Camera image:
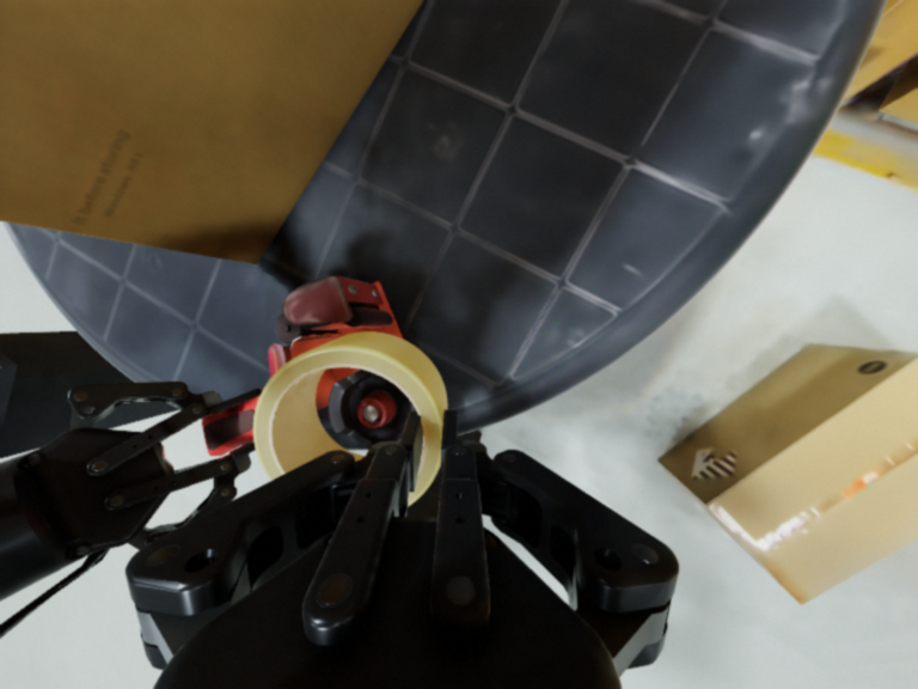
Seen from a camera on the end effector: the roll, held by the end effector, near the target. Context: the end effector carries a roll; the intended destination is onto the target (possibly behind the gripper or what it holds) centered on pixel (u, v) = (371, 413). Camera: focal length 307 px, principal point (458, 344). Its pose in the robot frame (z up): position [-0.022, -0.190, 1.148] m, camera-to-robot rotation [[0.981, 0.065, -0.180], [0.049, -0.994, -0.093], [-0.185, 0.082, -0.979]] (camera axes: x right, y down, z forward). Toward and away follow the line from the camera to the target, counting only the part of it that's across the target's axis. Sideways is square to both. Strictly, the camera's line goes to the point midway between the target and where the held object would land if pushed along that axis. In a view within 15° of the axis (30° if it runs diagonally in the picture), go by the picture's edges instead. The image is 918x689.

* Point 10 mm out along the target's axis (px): (364, 418)

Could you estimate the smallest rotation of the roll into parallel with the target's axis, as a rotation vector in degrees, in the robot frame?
[-5, -11, 0]

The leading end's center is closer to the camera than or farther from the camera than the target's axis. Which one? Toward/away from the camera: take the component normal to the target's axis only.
Closer

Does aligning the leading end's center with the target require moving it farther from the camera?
Yes

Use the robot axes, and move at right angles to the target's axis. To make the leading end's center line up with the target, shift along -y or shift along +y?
-y

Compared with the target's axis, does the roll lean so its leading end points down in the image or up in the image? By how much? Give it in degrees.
11 deg up
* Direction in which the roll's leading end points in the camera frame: [-0.01, -0.19, 0.98]
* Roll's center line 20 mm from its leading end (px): (364, 416)
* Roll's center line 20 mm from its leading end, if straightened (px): (358, 413)
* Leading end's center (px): (373, 404)
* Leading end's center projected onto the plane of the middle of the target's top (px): (380, 400)

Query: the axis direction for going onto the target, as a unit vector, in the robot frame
[0.00, 0.00, -1.00]
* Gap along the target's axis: 10.3 mm

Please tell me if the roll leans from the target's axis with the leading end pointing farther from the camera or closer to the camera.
Farther

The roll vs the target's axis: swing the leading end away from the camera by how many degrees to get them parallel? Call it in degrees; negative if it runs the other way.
-6
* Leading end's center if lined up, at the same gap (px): (364, 418)
